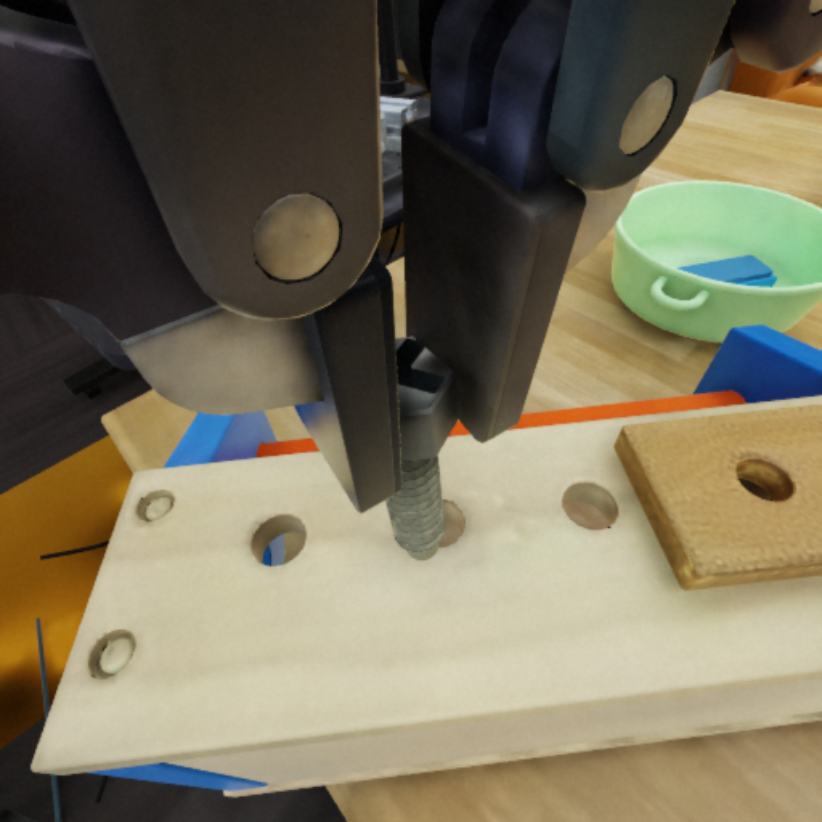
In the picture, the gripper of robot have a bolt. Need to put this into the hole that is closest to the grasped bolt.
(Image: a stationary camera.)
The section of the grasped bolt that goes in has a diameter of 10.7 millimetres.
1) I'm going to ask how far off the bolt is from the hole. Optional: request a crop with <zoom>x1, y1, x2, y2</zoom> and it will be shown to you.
<zoom>260, 410, 590, 740</zoom>
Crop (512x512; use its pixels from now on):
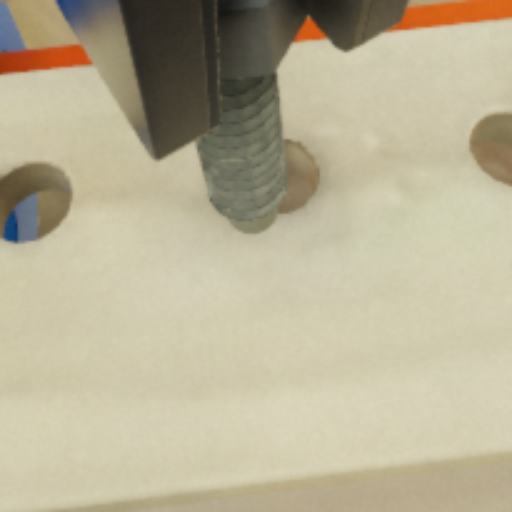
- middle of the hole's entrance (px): (274, 173)
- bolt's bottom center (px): (252, 212)
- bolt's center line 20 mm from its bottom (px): (238, 133)
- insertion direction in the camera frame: [0.05, 0.66, 0.75]
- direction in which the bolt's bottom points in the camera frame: [0.10, 0.70, 0.71]
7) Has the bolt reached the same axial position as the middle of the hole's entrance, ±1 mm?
no
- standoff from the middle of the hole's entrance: 11 mm
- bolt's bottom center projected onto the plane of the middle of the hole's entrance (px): (254, 242)
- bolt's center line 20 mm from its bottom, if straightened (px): (247, 141)
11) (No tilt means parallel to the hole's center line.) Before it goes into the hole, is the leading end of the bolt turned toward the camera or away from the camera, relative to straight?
toward
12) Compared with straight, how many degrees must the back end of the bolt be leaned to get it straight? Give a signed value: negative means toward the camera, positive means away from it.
-4°
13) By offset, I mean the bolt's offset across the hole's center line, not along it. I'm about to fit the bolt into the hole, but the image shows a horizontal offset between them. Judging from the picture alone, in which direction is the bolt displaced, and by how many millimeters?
Left, 4 mm.
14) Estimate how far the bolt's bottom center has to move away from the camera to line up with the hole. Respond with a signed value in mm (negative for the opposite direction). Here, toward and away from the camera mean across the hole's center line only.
+12
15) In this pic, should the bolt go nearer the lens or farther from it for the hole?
Farther
